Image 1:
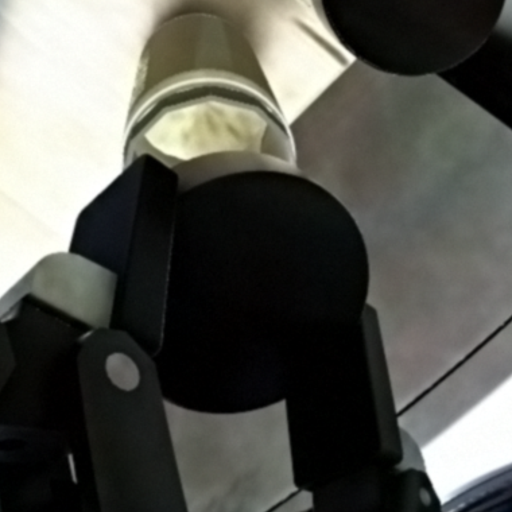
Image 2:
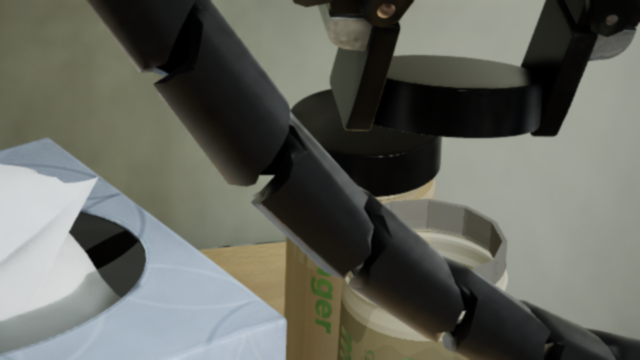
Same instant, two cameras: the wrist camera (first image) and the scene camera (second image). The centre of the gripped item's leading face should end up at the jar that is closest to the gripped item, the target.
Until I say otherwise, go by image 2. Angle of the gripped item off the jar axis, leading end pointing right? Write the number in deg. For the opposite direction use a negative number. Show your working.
Leading end at (447, 118)
10 mm back along its center line: (450, 82)
If it were straight, that would be at (449, 85)
The difference has a component of 0.2 px right
At about 3.69 px/mm, that's 0.2 / 3.69 = 0.1 mm
Its tail end leans asin(0.1 / 10) = 1° that way, so its leading end points left
Final answer: -1
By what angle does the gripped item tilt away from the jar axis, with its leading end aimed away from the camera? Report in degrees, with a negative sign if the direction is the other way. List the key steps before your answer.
If it were straight, the gripped item would be seen about 63° from end-on
It's seen about 79° from end-on
Its tail end leans 79 - 63 = 16° away from the camera, so its leading end points towards the camera
Final answer: -16
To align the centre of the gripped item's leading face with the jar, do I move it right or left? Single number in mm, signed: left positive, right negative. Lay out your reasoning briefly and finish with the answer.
Leading end at (447, 118), jar at (428, 236)
Gap along the axis ≈ 37.9 mm
Pushed straight on, it lands at (438, 238)
Its miss has a component of 10.4 px right
Scale that way ≈ 3.55 px/mm
Offset = 10.4 / 3.55 = 2.9 mm
Final answer: 2.9
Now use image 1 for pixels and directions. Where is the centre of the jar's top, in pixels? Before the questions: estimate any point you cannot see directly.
(211, 181)
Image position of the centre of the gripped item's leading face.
(227, 274)
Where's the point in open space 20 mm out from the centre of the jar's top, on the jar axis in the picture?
(216, 219)
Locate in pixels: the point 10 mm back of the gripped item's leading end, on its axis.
(244, 296)
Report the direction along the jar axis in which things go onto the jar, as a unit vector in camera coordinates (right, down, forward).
[-0.18, -0.39, 0.91]
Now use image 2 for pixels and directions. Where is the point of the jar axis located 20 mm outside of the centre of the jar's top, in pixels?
(432, 174)
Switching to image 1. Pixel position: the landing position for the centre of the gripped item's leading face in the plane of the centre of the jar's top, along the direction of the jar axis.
(214, 191)
